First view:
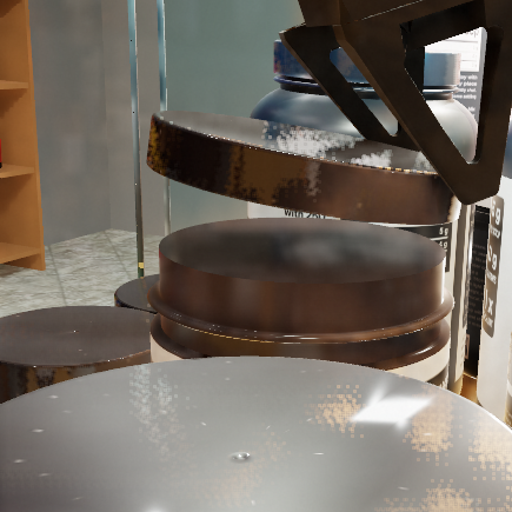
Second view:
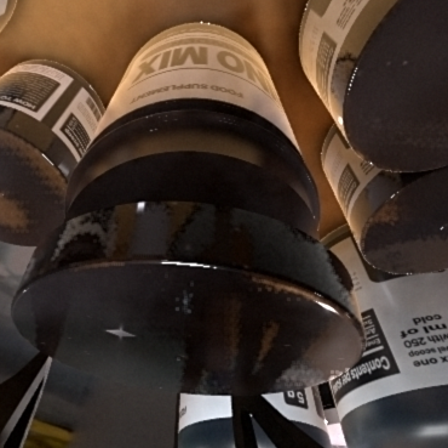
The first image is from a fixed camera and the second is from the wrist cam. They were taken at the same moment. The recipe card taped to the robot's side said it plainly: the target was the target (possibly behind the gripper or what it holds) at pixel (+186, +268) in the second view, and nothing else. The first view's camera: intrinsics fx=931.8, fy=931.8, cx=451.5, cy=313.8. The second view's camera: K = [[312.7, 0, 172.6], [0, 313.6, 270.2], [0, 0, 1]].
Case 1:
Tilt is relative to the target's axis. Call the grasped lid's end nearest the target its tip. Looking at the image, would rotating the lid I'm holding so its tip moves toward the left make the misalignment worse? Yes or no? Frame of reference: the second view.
No
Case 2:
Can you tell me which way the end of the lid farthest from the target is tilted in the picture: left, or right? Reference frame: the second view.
Left
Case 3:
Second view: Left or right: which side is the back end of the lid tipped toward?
Left
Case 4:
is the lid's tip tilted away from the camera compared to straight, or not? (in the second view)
no
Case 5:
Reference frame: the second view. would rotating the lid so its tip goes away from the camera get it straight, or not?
yes
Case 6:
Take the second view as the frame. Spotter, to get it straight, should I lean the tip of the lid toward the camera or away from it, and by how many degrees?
Away from the camera, 8°
